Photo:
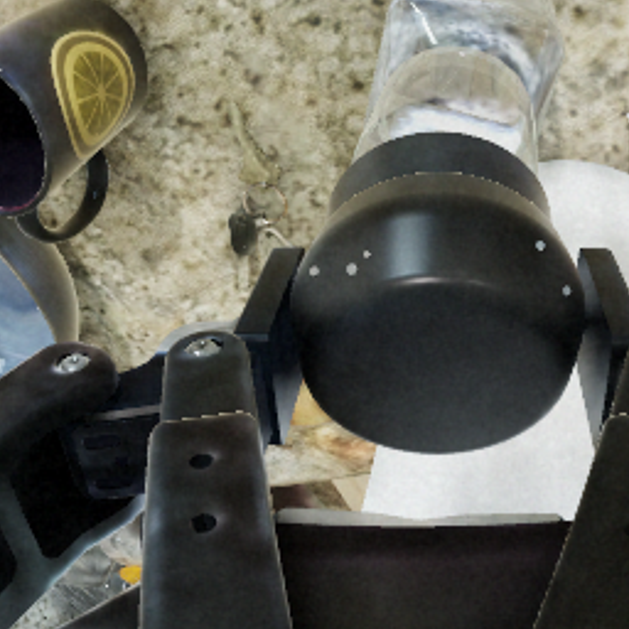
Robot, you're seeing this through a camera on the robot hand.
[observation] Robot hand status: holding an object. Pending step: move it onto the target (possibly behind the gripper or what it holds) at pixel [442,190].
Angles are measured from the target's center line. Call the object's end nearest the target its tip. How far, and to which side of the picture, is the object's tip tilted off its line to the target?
5.9° to the left
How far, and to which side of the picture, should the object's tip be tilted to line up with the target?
5.9° to the right
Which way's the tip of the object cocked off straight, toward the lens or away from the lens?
Toward
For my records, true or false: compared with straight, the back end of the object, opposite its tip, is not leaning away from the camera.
False
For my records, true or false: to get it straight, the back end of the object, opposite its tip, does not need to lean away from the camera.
True
